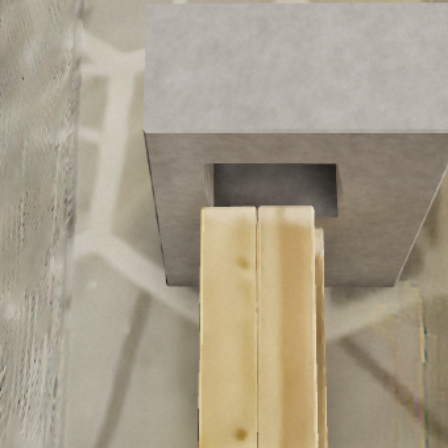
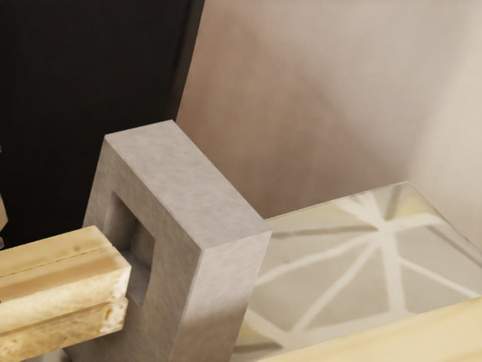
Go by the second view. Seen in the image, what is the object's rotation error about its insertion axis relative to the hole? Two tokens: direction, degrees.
anticlockwise 3
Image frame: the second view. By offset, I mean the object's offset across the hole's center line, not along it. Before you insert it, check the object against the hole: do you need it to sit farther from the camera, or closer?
Closer
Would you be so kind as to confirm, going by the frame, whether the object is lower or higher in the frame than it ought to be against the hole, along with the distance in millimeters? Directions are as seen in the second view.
Lower, 7 mm
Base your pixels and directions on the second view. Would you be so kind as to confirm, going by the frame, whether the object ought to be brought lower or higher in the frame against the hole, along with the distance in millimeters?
Higher, 7 mm
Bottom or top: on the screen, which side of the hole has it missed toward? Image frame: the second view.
bottom
